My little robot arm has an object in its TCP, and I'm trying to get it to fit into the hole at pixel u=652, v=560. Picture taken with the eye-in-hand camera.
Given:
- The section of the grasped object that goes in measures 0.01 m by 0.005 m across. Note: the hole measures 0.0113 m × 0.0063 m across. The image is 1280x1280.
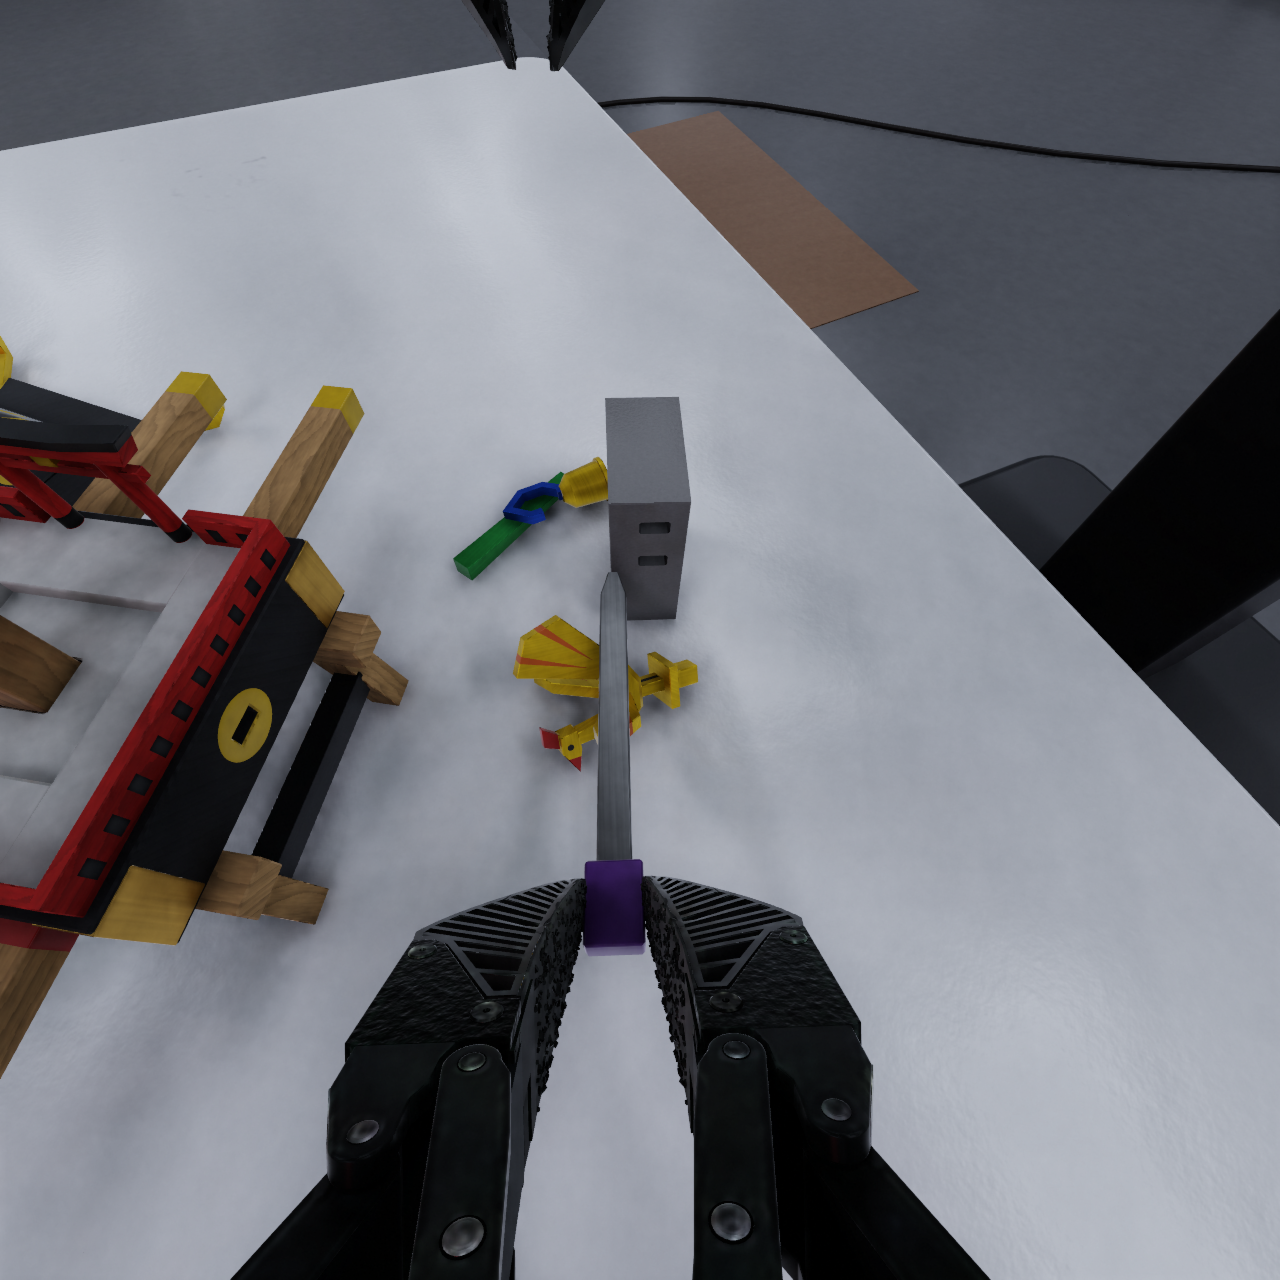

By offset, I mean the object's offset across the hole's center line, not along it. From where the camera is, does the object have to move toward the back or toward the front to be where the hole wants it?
front
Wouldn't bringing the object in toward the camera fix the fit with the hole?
Yes
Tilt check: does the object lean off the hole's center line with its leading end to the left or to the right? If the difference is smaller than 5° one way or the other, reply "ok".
ok
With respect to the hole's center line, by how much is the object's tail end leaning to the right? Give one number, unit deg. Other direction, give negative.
-1
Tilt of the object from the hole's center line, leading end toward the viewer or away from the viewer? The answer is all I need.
Away
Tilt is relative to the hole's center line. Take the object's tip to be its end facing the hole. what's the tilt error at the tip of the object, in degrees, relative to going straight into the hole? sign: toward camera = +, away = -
-9°
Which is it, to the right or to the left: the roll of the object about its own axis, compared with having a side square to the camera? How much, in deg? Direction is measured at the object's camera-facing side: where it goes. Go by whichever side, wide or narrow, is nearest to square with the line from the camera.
Left, 3°
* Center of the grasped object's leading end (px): [613, 575]
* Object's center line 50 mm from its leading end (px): [613, 678]
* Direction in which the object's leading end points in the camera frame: [-0.03, -0.78, 0.63]
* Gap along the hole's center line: 1 mm
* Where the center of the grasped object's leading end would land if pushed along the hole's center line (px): [613, 572]
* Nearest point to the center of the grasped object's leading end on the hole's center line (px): [652, 563]
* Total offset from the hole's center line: 17 mm
